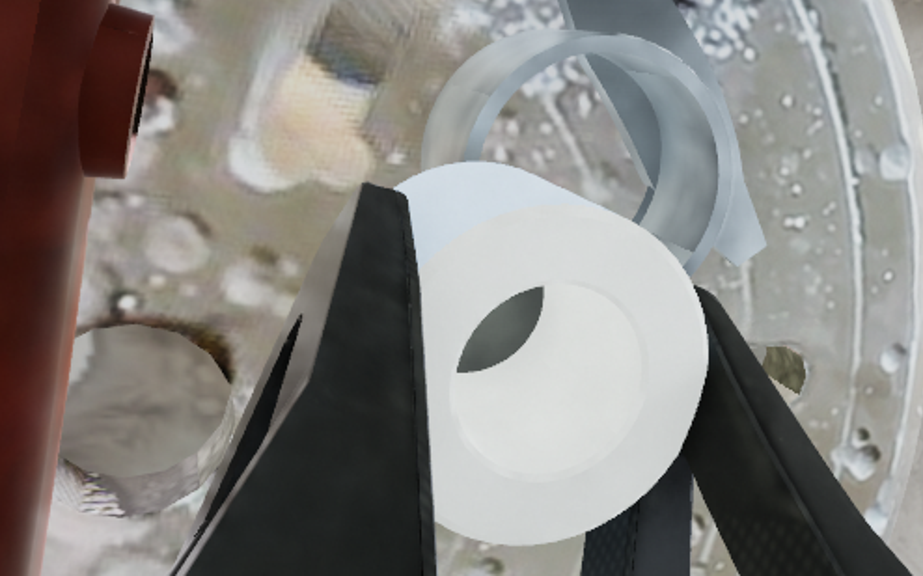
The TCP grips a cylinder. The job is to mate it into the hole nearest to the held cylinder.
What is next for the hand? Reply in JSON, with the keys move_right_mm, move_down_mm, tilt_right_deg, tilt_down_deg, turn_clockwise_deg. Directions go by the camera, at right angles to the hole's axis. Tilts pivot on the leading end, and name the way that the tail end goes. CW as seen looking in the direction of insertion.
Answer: {"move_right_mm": 19.9, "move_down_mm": -12.4, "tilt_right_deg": 0, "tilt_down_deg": 0, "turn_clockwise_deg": 0}
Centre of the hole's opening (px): [602, 183]
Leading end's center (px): [468, 296]
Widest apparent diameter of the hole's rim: 261 px
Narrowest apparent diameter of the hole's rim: 237 px
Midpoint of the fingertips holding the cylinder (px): [525, 267]
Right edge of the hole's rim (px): [719, 175]
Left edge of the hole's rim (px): [475, 192]
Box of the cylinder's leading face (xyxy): [328, 160, 596, 426]
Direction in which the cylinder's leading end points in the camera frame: [-0.35, -0.17, 0.92]
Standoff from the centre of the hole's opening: 4.6 mm
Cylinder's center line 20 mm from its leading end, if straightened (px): [516, 345]
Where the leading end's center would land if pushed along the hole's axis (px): [459, 287]
